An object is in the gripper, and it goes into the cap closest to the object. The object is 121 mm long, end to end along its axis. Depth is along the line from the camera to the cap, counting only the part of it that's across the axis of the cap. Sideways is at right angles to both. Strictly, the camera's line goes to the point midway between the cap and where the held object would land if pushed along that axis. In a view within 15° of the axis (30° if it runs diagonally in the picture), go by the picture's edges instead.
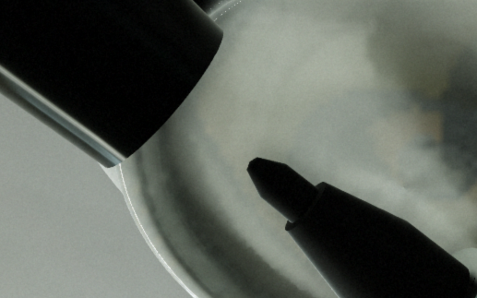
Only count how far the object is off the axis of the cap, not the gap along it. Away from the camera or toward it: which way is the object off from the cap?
away
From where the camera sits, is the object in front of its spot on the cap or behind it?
behind
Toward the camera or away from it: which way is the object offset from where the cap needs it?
Away
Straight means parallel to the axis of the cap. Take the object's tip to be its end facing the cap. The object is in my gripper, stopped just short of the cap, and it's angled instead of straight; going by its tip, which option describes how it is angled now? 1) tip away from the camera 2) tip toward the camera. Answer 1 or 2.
1
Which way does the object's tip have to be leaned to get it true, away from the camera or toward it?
Toward
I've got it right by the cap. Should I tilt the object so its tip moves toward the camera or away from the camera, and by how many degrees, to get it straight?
Tip toward the camera, 7°
